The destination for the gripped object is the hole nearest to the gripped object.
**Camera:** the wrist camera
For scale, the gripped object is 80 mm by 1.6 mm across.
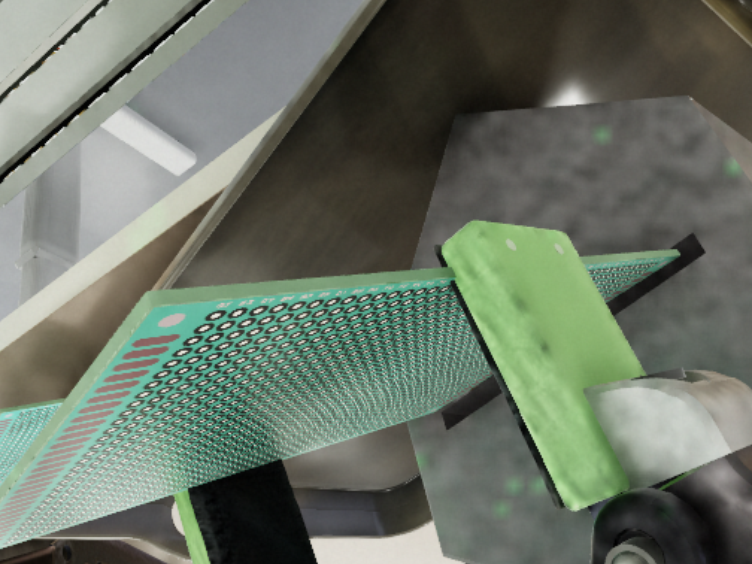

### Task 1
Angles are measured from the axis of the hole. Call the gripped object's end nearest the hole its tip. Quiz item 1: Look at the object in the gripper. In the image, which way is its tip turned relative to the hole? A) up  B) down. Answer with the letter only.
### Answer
A

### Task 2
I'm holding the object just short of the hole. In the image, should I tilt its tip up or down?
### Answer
Down

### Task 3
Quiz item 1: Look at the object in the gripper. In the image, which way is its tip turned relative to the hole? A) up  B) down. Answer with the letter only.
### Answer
A

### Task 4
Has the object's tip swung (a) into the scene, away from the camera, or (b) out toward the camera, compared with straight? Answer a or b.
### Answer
a

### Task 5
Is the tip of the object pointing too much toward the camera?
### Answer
No

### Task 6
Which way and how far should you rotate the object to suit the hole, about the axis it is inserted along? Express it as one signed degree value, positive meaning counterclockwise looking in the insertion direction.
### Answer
+3°

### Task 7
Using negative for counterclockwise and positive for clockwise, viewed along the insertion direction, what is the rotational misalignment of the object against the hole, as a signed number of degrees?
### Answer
+3°

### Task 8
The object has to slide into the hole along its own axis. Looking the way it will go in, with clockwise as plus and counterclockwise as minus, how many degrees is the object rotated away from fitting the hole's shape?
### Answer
+3°
